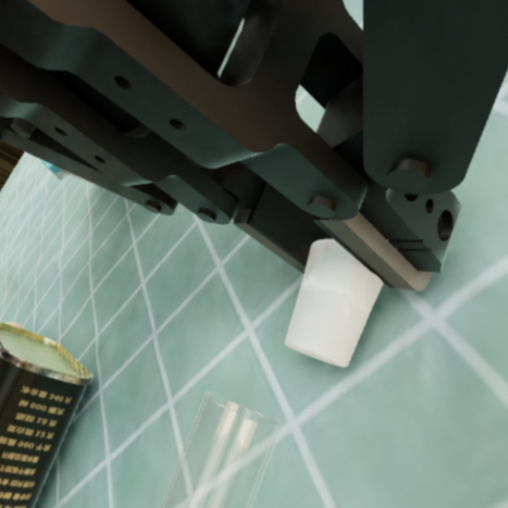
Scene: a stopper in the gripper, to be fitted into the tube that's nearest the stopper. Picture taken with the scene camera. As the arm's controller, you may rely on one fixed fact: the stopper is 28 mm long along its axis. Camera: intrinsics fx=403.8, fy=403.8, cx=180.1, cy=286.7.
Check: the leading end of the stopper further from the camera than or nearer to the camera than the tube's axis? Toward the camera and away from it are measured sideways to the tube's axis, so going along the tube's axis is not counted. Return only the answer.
further
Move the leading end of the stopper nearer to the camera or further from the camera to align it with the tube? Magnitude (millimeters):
nearer, 4.0 mm
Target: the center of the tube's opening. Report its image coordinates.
[243, 408]
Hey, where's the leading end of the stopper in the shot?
[314, 356]
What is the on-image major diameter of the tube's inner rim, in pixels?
76 px
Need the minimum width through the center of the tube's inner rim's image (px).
8 px
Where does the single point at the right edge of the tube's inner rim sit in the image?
[278, 425]
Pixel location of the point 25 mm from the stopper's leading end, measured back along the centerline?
[346, 264]
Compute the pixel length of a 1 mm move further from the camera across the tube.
0.5
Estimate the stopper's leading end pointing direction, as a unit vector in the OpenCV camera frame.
[-0.37, 0.92, -0.10]
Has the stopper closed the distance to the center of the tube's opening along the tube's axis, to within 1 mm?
no
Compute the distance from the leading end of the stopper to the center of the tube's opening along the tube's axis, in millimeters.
18.7 mm
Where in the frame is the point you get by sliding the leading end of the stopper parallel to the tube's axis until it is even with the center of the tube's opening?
[287, 427]
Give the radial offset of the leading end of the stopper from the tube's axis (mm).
12.1 mm
